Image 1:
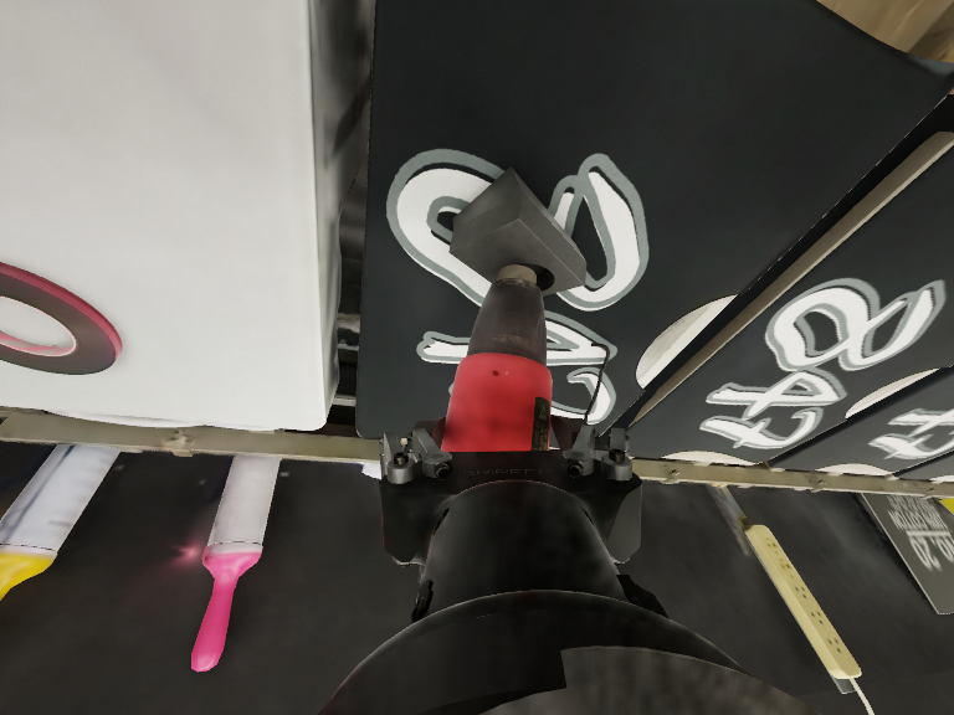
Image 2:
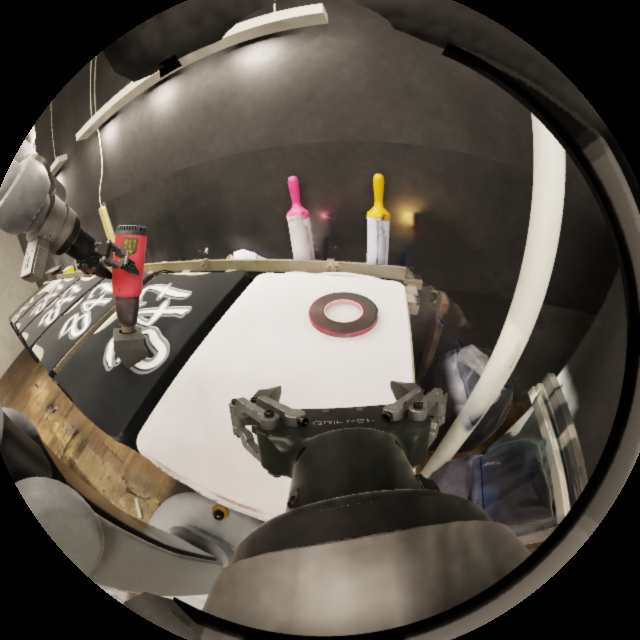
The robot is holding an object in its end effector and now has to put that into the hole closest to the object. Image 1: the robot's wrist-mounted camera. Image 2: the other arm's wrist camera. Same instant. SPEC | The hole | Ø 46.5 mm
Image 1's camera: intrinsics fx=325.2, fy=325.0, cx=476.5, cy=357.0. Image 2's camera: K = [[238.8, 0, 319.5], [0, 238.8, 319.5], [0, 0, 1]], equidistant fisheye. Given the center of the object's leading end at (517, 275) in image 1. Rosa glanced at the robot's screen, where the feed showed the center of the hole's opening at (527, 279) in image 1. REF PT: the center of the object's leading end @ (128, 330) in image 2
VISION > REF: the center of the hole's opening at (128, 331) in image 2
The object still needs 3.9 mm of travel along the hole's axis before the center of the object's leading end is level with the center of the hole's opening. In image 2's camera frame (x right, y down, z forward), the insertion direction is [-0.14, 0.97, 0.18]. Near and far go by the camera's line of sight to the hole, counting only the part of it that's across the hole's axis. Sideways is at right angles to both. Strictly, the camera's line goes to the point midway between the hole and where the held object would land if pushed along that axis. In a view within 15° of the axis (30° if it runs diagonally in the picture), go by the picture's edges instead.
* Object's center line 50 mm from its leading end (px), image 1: (510, 330)
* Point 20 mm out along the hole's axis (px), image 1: (524, 299)
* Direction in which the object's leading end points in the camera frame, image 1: [0.15, -0.94, 0.31]
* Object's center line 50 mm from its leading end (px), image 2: (127, 308)
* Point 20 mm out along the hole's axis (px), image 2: (127, 322)
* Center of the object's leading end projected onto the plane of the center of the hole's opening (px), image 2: (128, 332)
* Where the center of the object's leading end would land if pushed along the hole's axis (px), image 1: (517, 271)
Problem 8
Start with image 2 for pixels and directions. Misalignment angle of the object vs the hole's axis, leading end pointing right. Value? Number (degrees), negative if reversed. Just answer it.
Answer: 1
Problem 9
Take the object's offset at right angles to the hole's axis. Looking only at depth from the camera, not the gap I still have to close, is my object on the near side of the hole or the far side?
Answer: It's on the near side.
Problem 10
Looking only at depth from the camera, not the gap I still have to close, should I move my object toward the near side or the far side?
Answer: Toward the far side.
